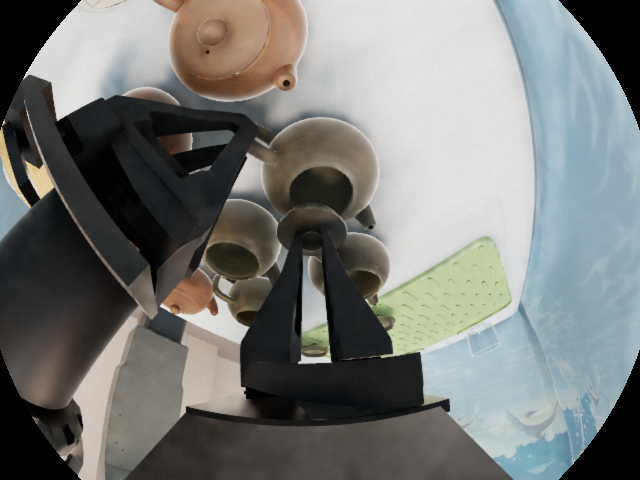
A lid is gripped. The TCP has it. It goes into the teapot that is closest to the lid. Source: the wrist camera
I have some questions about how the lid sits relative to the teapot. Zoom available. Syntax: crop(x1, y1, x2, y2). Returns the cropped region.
crop(210, 130, 390, 310)
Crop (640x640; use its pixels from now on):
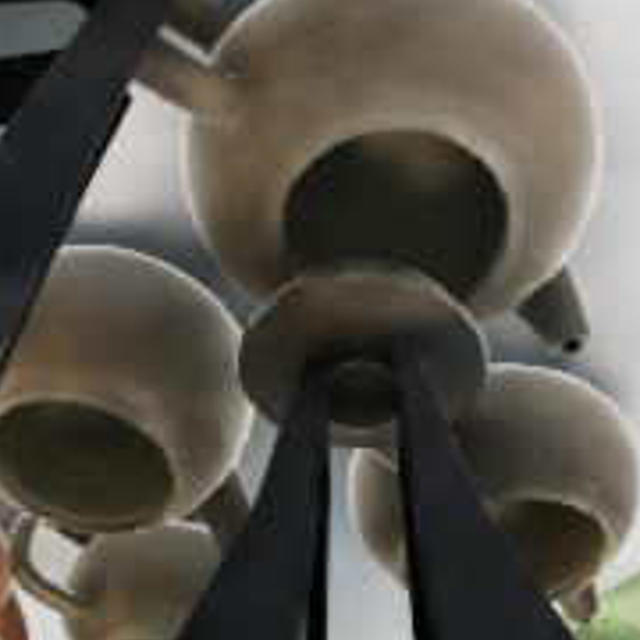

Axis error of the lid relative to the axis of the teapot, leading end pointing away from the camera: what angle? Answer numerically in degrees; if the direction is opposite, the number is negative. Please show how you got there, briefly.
If it were straight, the lid would be seen about 41° from end-on
It's seen about 46° from end-on
Its back end leans 46 - 41 = 5° away from the camera, so its leading end points toward the camera
So: -5

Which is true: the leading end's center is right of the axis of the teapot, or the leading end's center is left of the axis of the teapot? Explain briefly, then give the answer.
Leading end at (361, 331), teapot at (394, 231)
Gap along the axis ≈ 3.1 mm
Pushed straight in, it lands at (361, 320)
Its miss has a component of 34.6 px left
Scale that way ≈ 5.59 px/mm
Offset = 34.6 / 5.59 = 6.2 mm
So: left

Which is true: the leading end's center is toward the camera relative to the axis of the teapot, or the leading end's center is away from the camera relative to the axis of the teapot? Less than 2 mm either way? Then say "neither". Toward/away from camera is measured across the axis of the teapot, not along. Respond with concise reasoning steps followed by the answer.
Leading end at (361, 331), teapot at (394, 231)
Gap along the axis ≈ 3.1 mm
Pushed straight in, it lands at (361, 320)
Its miss has a component of 88.0 px away from the camera
Scale that way ≈ 4.46 px/mm
Offset = 88.0 / 4.46 = 19.7 mm
So: away

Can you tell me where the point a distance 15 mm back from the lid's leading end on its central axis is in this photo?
(361, 393)

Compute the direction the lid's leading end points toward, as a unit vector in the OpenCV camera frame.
[-0.03, -0.76, 0.65]

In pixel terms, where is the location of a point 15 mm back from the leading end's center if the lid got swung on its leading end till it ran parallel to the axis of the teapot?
(361, 388)
